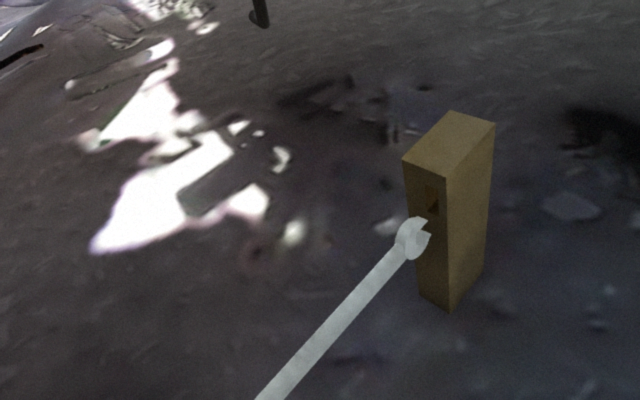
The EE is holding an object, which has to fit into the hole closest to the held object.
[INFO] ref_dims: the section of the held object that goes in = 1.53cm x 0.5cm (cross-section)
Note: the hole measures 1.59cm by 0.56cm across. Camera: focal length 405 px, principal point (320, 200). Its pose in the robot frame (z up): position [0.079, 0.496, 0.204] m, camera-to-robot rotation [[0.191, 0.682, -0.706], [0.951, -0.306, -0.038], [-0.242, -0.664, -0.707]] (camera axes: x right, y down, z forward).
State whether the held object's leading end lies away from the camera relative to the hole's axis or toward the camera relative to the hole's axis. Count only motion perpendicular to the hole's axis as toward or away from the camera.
Away
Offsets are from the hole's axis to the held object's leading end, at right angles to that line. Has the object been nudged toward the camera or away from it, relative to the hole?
Away from it
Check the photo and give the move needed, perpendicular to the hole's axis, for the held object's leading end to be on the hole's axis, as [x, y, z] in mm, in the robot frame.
[-1.0, -0.7, 6.2]
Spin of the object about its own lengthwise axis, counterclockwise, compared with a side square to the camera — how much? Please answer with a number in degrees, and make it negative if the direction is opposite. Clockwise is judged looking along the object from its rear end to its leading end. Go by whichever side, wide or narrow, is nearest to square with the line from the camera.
34
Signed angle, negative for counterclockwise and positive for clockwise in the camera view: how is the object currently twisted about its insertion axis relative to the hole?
-8°
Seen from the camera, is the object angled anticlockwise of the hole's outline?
Yes
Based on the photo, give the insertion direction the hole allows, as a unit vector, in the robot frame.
[-0.56, 0.83, 0.00]
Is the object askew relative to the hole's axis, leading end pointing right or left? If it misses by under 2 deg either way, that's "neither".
neither
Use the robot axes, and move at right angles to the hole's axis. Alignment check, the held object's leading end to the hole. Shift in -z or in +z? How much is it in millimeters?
+z, 6.2 mm
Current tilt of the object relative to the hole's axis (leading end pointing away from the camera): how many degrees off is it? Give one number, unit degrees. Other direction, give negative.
0
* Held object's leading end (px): (424, 225)
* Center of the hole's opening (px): (432, 200)
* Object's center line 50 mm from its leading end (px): (337, 323)
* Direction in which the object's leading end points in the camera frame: [0.68, -0.63, 0.37]
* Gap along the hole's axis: 7.2 mm
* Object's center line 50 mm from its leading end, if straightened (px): (337, 323)
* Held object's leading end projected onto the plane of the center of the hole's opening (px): (435, 212)
